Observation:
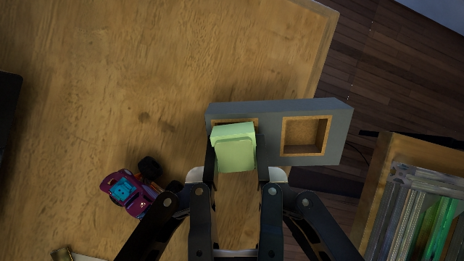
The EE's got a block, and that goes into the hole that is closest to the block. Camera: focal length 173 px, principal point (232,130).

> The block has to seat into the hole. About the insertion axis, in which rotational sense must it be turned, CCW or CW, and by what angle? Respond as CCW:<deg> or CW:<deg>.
CW:5
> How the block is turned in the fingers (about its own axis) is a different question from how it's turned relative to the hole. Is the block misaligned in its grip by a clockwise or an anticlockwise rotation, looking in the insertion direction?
Anticlockwise
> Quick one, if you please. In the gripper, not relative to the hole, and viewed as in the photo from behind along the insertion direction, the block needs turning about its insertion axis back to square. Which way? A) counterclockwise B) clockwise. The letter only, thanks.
B
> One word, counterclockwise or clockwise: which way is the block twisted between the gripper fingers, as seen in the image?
counterclockwise
